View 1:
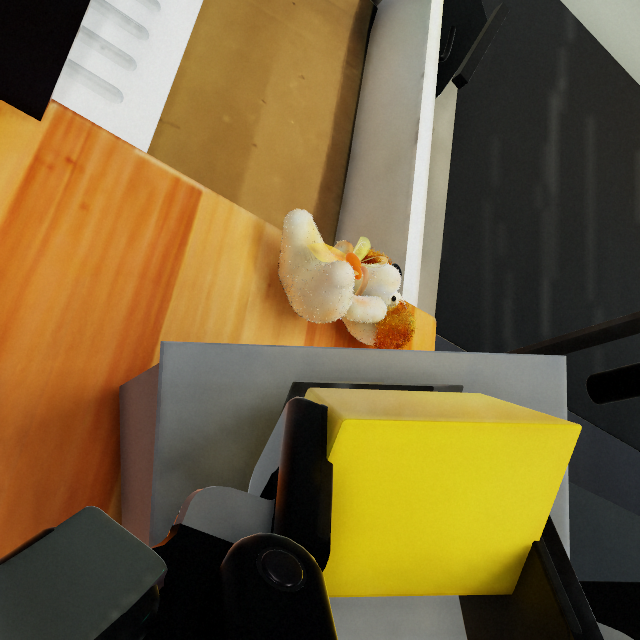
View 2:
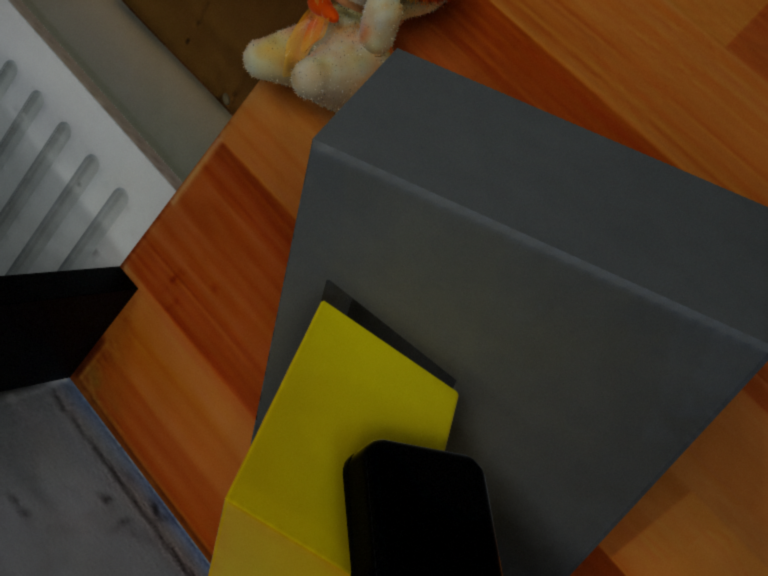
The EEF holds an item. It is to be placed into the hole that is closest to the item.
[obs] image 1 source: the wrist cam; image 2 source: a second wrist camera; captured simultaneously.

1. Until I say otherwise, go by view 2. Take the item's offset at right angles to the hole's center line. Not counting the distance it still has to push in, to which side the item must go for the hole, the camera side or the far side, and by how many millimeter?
To the far side, 2.3 mm.
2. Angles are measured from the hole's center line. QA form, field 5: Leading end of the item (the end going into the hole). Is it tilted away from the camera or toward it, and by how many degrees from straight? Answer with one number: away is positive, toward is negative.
3°
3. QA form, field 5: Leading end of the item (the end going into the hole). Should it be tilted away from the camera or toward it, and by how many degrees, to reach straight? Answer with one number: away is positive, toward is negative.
-3°
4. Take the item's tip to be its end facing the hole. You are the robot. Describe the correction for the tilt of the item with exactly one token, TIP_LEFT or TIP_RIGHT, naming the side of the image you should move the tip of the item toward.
TIP_RIGHT
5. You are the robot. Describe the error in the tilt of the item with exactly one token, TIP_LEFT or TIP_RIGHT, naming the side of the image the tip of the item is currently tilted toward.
TIP_LEFT
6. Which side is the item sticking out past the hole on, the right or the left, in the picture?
right
